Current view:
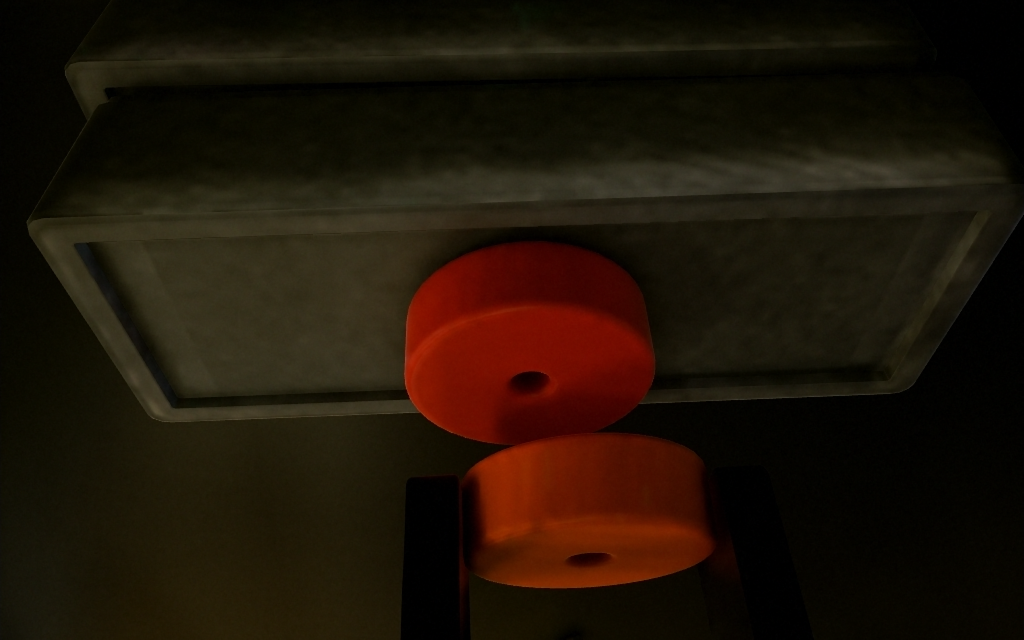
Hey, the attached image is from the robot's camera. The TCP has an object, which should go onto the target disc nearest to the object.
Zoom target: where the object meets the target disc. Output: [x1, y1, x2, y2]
[280, 50, 870, 640]
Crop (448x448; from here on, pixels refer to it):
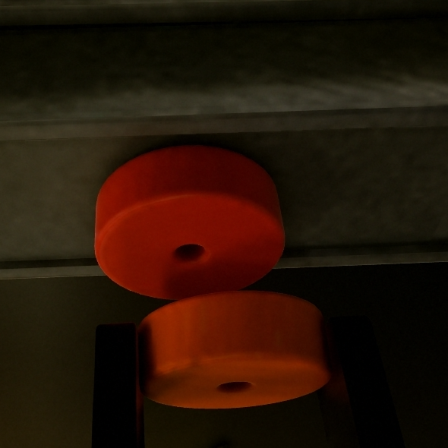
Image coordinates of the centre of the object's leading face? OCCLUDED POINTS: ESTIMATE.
(229, 324)
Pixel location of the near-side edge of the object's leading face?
(229, 288)
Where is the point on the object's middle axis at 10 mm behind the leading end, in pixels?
(234, 378)
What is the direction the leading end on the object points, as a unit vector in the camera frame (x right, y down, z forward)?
[-0.05, -0.86, 0.50]
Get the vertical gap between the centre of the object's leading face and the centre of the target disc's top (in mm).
8
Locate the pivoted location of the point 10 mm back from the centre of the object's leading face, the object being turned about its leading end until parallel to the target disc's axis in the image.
(234, 376)
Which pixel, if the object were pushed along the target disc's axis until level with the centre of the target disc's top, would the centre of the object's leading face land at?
(225, 286)
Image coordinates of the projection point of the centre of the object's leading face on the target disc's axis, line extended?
(192, 295)
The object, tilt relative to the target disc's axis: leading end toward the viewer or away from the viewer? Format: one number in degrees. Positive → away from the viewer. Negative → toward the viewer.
-8
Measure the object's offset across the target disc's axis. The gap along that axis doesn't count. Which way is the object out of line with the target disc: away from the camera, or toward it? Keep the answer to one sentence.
It is out of line away from the camera.
